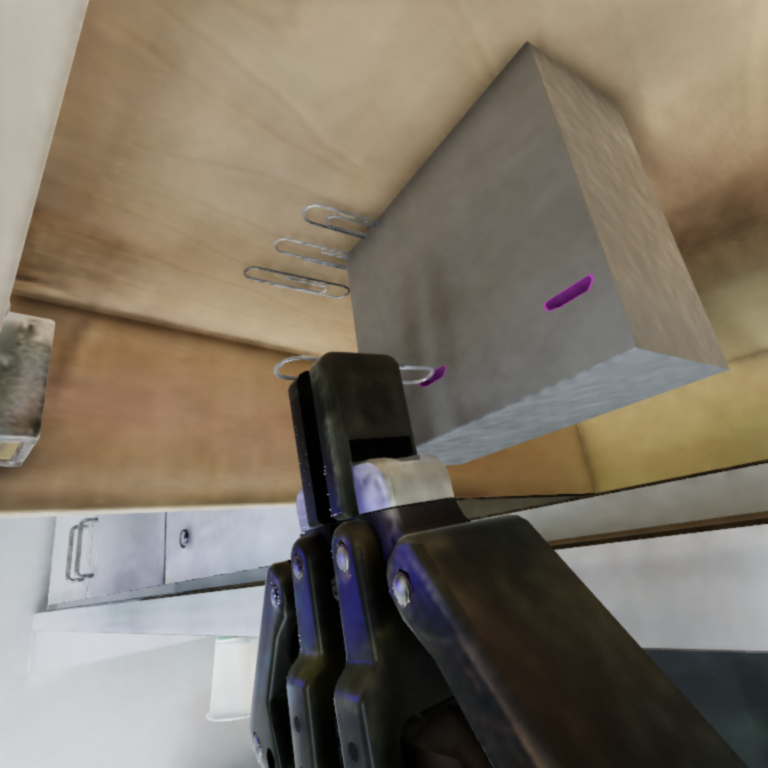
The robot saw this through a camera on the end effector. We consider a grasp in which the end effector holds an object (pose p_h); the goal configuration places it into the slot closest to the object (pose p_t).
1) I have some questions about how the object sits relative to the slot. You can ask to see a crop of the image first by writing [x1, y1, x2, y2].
[390, 300, 490, 400]
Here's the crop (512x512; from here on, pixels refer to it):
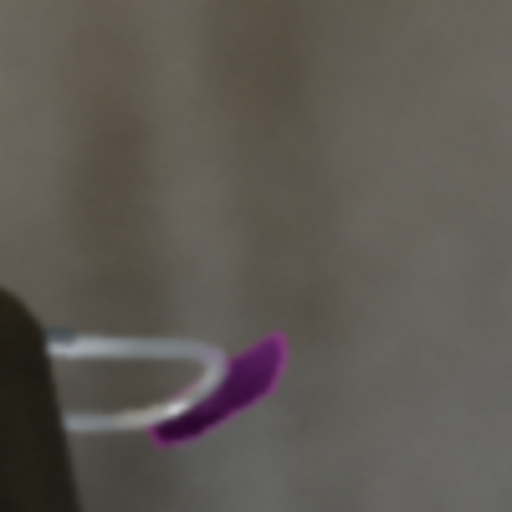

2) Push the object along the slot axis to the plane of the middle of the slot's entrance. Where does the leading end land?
(222, 391)

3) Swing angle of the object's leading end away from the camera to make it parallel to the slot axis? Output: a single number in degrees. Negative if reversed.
-1

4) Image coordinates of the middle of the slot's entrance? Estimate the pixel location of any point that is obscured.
(216, 397)

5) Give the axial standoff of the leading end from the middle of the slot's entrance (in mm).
0.8

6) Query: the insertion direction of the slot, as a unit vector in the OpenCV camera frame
[0.83, 0.08, 0.55]

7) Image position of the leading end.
(211, 390)

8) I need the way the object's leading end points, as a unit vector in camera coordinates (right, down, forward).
[0.83, 0.02, 0.56]

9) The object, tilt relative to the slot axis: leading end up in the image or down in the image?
Up

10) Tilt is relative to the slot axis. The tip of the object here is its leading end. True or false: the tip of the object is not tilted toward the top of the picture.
False

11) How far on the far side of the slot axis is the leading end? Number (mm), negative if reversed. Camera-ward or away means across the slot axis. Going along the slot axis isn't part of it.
-0.4

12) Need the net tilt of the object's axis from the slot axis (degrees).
4
